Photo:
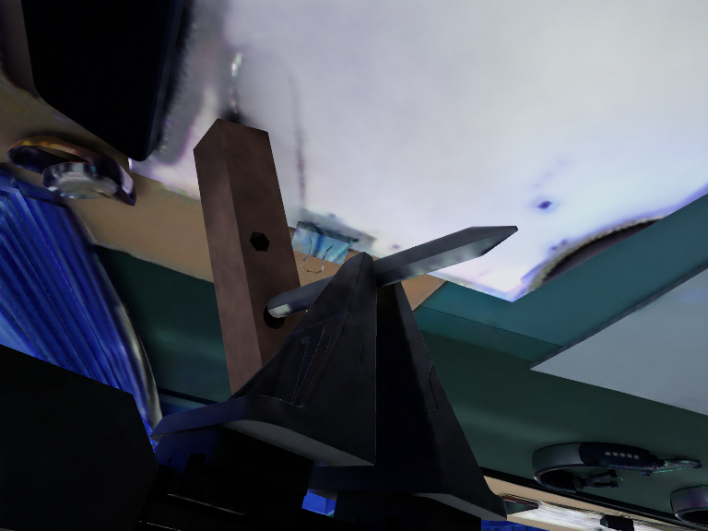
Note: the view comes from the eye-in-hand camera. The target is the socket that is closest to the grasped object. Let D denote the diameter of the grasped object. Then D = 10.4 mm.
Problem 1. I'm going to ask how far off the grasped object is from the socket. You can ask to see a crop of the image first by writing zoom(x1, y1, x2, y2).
zoom(230, 270, 330, 370)
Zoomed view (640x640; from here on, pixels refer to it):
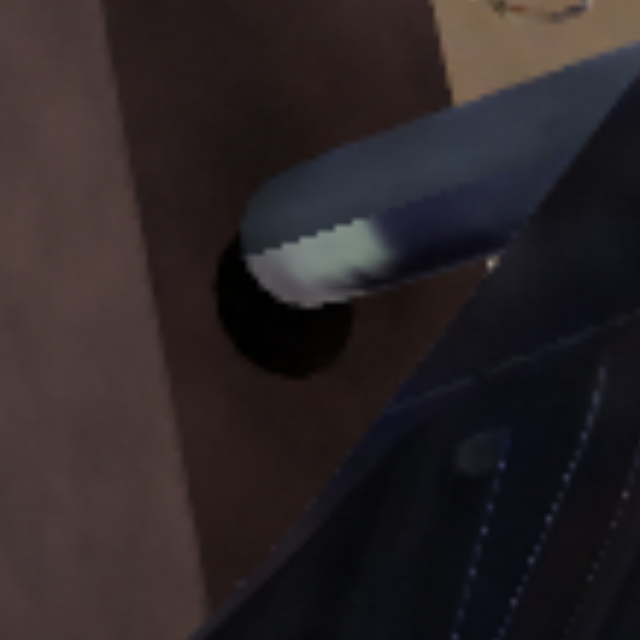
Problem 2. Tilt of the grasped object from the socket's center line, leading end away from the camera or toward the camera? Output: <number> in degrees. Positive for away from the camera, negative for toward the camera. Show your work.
If it were straight, the grasped object would be seen about 37° from end-on
It's seen about 31° from end-on
Its rear end leans 37 - 31 = 6° toward the camera, so its leading end points away from the camera
Answer: 6
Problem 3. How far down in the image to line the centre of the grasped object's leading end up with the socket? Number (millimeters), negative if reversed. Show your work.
Leading end at (292, 241), socket at (285, 299)
Gap along the axis ≈ 0.7 mm
Pushed straight in, it lands at (287, 244)
Its miss has a component of 46.9 px up in the image
Scale that way ≈ 14.14 px/mm
Offset = 46.9 / 14.14 = 3.3 mm
Answer: 3.3
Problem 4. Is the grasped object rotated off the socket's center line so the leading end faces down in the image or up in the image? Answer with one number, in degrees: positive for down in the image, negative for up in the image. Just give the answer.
-6
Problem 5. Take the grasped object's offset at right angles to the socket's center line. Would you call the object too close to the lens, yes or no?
No
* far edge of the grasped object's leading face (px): (344, 215)
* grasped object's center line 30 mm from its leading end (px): (529, 163)
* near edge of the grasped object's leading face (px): (239, 269)
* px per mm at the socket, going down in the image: 14.2
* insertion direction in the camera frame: [-0.65, 0.36, 0.67]
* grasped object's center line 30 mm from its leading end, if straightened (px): (542, 104)
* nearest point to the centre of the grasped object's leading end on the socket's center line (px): (290, 296)
